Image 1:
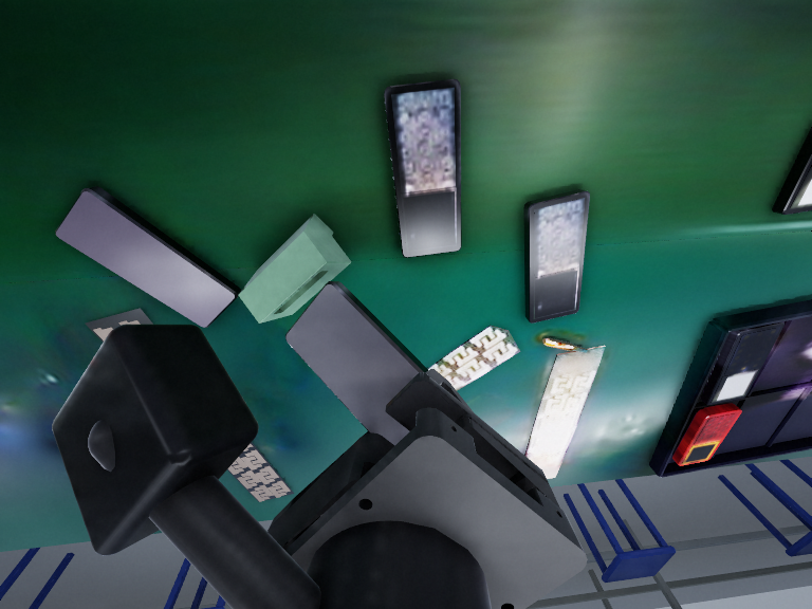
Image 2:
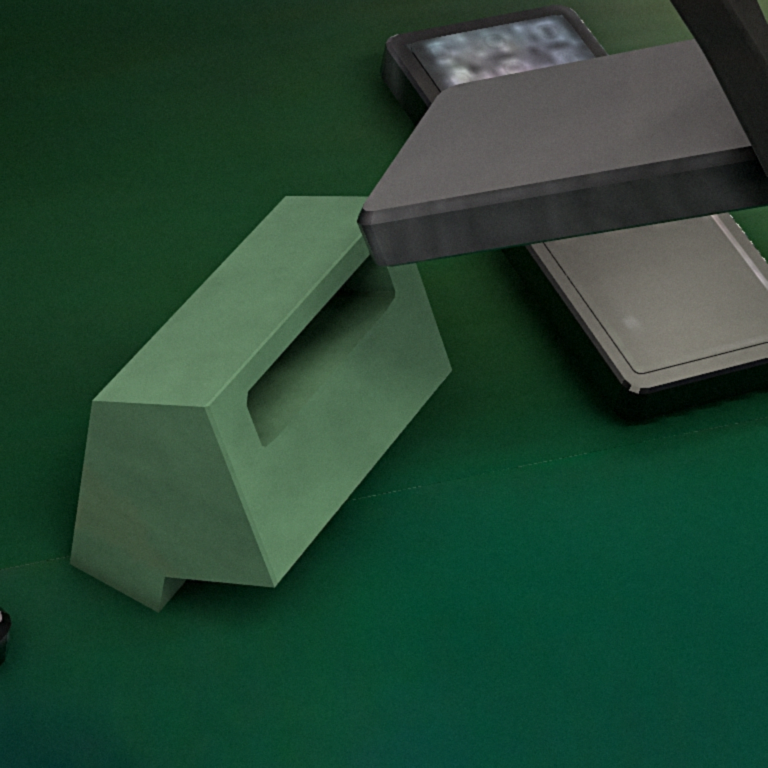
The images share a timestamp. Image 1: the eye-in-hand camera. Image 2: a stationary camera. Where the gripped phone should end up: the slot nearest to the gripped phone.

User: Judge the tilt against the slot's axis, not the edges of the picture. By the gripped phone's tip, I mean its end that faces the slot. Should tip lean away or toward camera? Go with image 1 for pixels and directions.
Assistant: toward

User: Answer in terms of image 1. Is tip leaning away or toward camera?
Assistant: away

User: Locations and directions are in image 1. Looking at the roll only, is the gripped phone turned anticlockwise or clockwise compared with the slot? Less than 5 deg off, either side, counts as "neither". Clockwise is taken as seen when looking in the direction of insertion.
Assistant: neither

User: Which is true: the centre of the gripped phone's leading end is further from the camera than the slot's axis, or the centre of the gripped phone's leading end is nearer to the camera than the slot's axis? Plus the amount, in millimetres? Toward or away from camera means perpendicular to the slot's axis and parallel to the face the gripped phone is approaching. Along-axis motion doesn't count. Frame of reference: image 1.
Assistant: Nearer, 33.3 mm

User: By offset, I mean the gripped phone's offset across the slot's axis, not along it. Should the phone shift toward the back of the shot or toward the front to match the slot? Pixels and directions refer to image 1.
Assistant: Toward the back

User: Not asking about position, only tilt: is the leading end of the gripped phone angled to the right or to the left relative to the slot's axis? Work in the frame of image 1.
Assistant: Left

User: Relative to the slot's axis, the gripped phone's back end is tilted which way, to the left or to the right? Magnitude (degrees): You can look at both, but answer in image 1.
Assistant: Right, 6.4 deg
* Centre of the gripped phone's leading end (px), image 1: x=309, y=308
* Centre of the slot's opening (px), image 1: x=300, y=292
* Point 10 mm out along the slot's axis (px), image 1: x=308, y=303
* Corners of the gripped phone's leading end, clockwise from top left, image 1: x=327, y=279, x=336, y=279, x=293, y=334, x=282, y=336
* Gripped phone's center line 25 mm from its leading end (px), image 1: x=335, y=335
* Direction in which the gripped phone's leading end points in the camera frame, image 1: [-0.71, -0.69, 0.17]
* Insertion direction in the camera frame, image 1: [-0.61, -0.79, 0.04]
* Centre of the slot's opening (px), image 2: x=323, y=345
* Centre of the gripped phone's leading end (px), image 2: x=404, y=176
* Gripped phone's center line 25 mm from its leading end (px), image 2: x=522, y=155
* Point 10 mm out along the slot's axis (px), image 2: x=365, y=347
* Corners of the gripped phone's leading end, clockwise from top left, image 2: x=436, y=88, x=456, y=138, x=370, y=269, x=348, y=216
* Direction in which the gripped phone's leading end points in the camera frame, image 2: [-0.87, 0.12, 0.47]
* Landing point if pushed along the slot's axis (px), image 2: x=315, y=175
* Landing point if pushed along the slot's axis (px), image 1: x=290, y=283
